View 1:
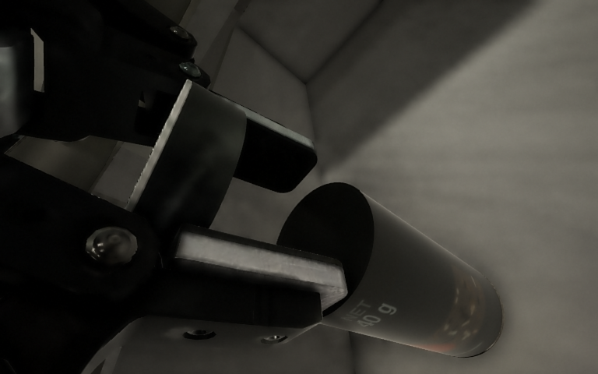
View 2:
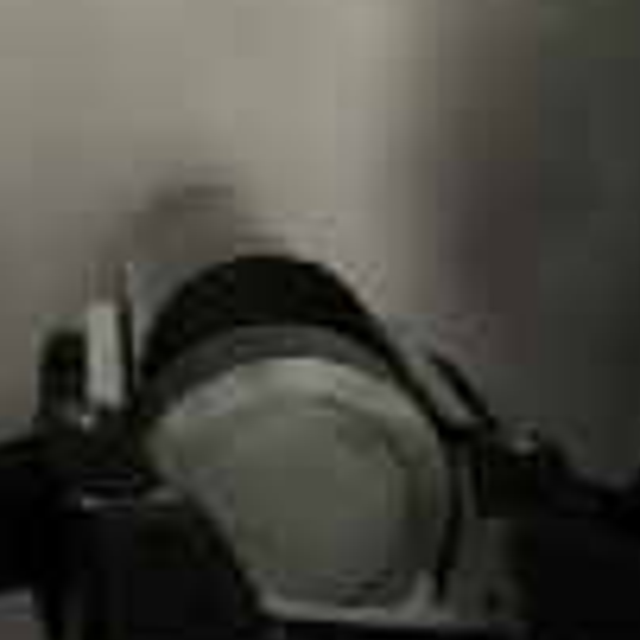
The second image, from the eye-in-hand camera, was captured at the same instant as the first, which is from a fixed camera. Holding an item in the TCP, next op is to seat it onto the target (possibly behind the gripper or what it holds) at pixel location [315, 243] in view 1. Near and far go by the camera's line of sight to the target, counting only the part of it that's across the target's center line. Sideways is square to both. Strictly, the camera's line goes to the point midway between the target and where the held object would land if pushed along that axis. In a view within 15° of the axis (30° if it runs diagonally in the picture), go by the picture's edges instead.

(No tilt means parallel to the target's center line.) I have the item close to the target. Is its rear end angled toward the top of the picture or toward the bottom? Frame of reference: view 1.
Bottom
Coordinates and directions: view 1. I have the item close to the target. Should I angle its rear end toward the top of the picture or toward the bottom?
Top
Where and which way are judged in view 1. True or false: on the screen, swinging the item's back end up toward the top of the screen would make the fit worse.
False
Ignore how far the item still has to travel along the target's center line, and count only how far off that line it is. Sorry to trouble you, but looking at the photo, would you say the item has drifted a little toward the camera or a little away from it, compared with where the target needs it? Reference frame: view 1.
away
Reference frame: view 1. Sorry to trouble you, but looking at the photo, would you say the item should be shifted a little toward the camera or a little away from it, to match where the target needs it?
toward
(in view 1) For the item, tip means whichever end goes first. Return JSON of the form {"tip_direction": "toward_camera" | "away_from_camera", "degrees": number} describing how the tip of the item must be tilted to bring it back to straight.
{"tip_direction": "away_from_camera", "degrees": 2}
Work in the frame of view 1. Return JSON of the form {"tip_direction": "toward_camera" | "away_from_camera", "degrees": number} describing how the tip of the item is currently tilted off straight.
{"tip_direction": "toward_camera", "degrees": 2}
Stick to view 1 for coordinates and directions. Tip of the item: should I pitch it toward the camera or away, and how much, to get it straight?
Away, 2°
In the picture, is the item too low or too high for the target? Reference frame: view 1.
It's too high in the picture.
